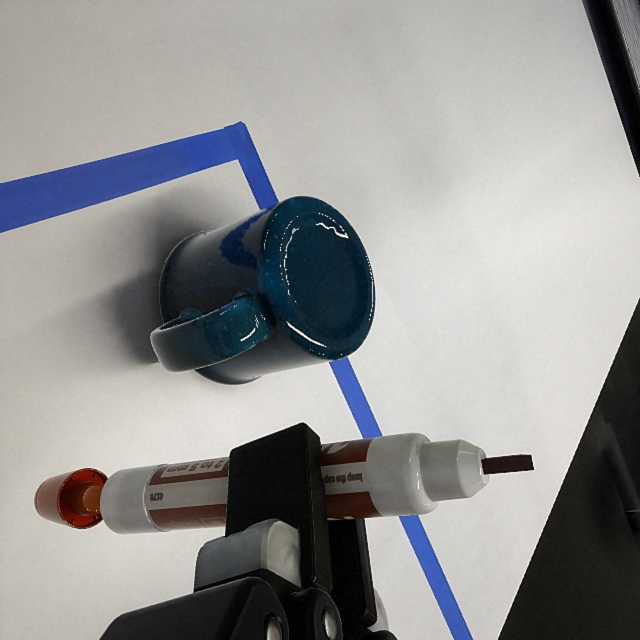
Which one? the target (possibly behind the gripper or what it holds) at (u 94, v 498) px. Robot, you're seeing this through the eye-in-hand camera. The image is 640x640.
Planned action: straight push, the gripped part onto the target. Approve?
Not yet. Tilt the gripped part's back end 4 deg down in the image and 13 deg closer to the camera, pivoting on its leading end. Shift the gripped part 0.9 mm up in the image and 3.0 mm farther from the camera. Then slide it straight on.
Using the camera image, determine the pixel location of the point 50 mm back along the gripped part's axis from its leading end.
[269, 487]
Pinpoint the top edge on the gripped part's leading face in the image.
[126, 469]
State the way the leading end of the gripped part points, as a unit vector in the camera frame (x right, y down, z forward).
[-0.86, 0.21, 0.46]
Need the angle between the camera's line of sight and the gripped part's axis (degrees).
43 deg
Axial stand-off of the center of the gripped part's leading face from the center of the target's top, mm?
23.7 mm
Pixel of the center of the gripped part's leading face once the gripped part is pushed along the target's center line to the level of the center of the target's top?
[85, 501]
